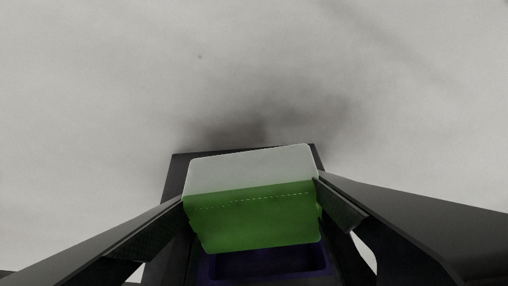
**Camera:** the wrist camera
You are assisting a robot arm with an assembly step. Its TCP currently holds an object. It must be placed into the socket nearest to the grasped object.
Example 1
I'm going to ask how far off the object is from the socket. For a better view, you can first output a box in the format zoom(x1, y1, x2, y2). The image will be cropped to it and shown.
zoom(140, 76, 350, 286)
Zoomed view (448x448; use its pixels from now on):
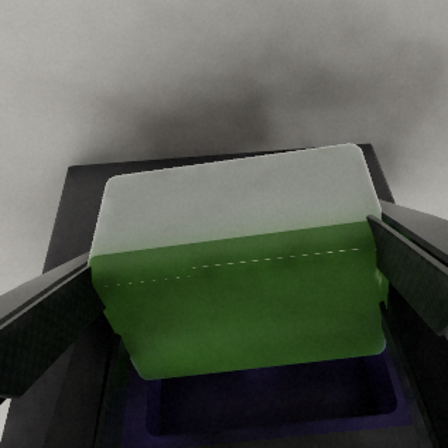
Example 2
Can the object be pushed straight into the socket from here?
Not yet. Tilt the object's back end 7° to the right, pivoting on its leading end. Twist it 2° anticlockwise, as seen from its back end. Shift the object 2 mm to the right and 7 mm nearer to the camera. Then slide it straight in.
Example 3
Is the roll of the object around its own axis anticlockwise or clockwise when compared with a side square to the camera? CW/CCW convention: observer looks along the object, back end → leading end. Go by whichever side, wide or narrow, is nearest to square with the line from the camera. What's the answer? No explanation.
Clockwise
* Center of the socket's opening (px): [266, 360]
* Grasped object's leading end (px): [258, 315]
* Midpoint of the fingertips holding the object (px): [245, 258]
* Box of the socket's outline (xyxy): [144, 297, 400, 437]
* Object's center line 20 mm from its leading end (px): [245, 261]
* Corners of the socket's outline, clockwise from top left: [151, 316], [366, 297], [400, 412], [144, 437]
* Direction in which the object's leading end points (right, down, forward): [0.15, 0.76, 0.64]
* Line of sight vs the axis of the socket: 26°
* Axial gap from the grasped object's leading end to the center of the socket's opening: 8 mm
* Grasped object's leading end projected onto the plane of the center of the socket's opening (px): [258, 332]
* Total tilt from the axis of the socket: 7°
